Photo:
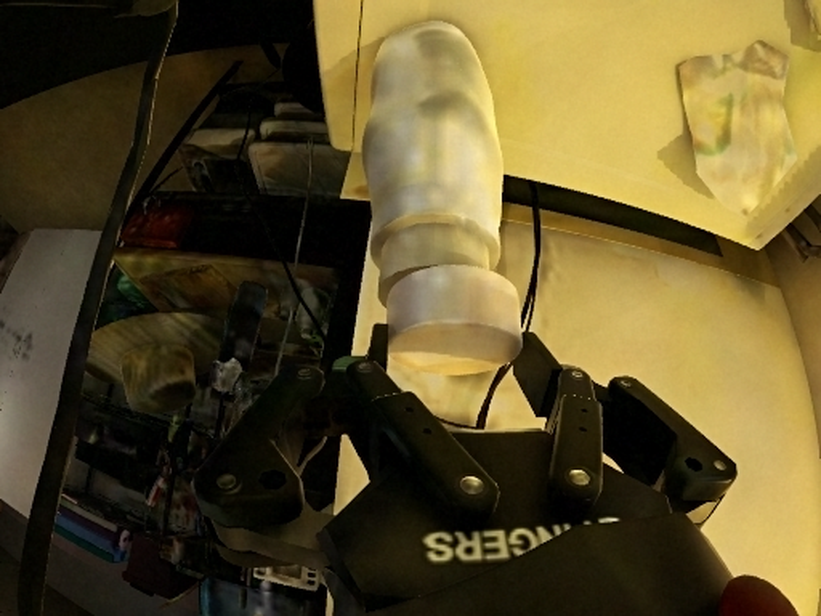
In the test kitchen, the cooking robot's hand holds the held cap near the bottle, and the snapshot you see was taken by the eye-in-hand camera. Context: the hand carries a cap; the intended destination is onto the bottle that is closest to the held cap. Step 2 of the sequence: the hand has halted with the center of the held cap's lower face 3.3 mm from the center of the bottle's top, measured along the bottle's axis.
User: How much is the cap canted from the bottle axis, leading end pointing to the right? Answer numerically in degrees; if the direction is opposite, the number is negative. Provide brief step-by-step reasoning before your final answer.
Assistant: Leading end at [452, 301]
20 mm back along its center line: [453, 340]
If it were straight, that would be at [453, 340]
The difference has a component of 0.6 px to the right
At about 2.23 px/mm, that's 0.6 / 2.23 = 0.3 mm
Its tail end leans asin(0.3 / 20) = 1° that way, so its leading end points to the left
=> -1
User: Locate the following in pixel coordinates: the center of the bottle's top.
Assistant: [434, 298]
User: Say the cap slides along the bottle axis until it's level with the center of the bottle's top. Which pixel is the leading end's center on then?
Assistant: [452, 295]
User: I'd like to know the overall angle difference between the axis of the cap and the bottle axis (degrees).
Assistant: 1
